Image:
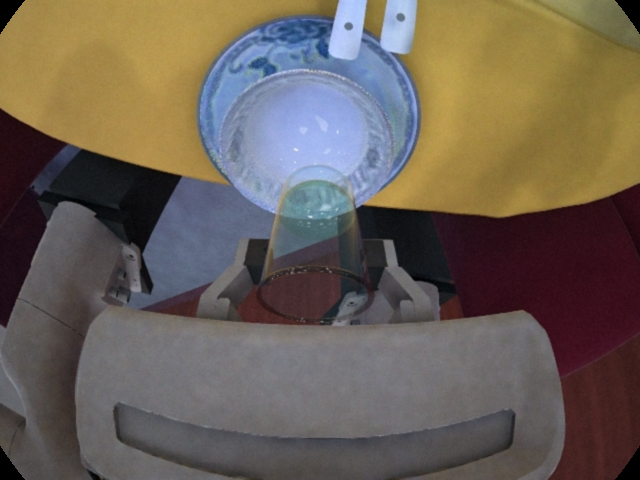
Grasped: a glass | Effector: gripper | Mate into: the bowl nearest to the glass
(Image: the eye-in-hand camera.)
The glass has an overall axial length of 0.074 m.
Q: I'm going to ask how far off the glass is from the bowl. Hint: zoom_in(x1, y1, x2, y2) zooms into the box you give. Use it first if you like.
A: zoom_in(190, 20, 530, 360)
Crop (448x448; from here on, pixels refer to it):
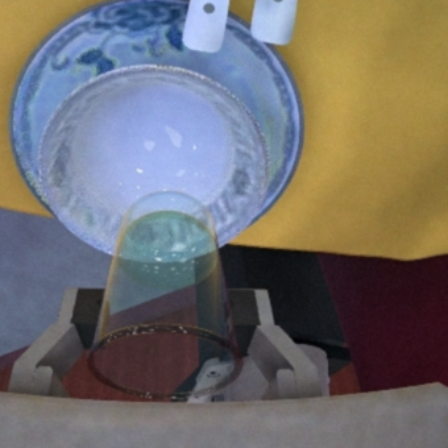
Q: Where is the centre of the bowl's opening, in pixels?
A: (152, 181)
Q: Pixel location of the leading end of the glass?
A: (168, 224)
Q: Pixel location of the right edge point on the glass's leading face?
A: (211, 227)
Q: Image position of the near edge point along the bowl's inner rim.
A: (156, 70)
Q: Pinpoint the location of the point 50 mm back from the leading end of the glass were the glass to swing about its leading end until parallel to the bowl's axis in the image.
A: (166, 314)
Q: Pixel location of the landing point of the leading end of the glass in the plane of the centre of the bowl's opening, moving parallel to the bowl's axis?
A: (168, 200)
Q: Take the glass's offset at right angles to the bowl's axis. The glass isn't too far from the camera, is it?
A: Yes, it is.
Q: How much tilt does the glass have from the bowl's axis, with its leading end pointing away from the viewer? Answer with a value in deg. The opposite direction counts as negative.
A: 0
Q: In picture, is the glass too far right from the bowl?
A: Yes
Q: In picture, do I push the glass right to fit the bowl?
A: No
